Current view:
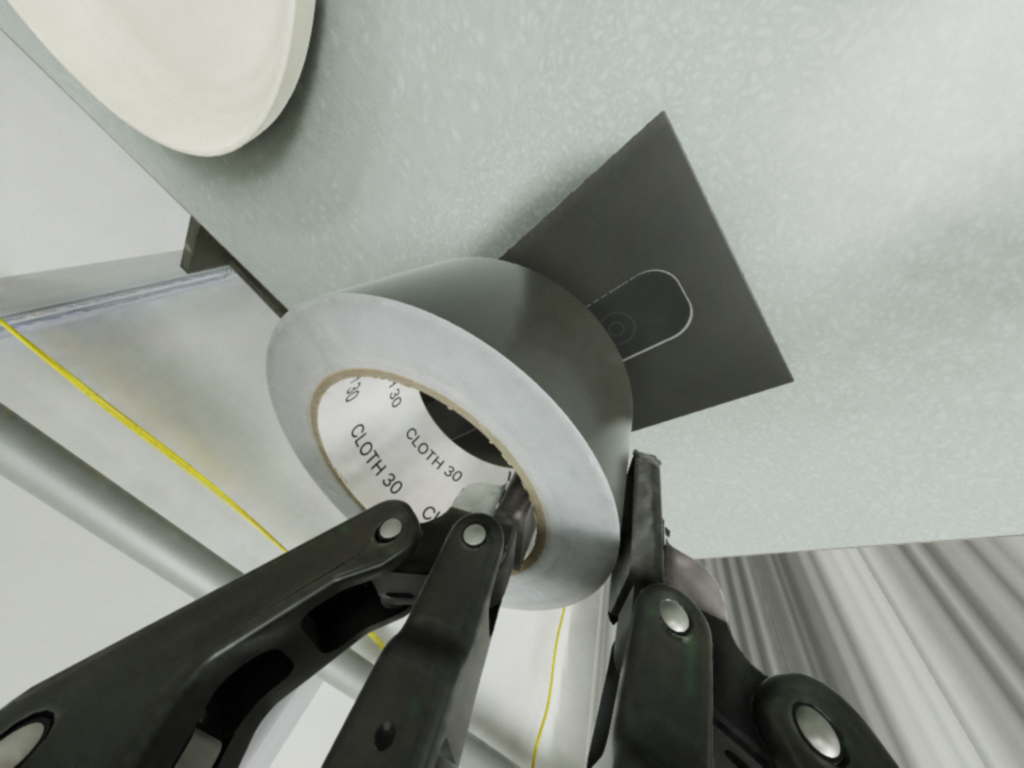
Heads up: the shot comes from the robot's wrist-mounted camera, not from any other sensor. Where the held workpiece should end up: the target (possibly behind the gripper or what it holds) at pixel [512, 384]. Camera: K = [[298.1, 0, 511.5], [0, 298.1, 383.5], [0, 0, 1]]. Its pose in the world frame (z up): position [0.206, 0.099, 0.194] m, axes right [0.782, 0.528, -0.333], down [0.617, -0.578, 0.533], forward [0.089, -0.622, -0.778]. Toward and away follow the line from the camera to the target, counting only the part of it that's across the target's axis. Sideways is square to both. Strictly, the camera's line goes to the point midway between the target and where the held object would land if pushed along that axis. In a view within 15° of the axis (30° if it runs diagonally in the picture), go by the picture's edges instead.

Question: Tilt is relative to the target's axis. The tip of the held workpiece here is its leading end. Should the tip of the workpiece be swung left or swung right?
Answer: It should be swung left.
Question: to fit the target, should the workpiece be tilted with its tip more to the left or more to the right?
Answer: left
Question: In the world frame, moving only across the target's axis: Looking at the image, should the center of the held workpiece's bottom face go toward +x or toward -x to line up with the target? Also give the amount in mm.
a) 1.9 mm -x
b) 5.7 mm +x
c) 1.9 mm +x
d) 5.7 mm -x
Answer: b
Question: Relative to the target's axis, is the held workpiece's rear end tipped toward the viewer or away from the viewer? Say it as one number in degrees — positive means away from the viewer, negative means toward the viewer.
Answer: -0.9
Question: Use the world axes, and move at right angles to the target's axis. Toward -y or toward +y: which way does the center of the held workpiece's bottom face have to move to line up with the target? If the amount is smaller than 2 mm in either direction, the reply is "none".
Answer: -y
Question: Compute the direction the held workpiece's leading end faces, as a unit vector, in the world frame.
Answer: [0.07, -0.01, -1.00]
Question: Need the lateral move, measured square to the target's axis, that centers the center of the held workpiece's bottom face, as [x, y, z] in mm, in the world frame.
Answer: [5.7, -5.4, 0.0]
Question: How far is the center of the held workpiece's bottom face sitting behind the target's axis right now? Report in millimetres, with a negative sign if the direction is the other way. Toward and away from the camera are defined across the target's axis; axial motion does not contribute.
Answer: -6.0
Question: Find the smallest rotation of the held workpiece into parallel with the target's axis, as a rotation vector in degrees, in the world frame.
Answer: [0, 4, 0]
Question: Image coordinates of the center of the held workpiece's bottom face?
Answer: (489, 400)
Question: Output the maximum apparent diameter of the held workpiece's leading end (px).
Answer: 278 px
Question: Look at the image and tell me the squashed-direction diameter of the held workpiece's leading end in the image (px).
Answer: 210 px
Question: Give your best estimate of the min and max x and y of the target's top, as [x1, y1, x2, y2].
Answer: [356, 105, 798, 487]
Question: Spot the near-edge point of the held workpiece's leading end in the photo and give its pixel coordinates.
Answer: (561, 285)
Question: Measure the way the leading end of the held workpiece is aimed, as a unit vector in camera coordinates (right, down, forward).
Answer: [0.38, -0.49, 0.79]
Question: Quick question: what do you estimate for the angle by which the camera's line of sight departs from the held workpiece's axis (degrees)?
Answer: 43.3°
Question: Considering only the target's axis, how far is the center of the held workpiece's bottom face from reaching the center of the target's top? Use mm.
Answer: 24.9 mm
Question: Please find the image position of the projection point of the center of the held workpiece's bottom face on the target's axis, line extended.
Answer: (493, 414)
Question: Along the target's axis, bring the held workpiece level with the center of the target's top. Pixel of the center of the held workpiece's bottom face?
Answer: (509, 371)
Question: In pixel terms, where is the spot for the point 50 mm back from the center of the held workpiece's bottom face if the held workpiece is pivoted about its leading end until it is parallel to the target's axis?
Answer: (425, 494)
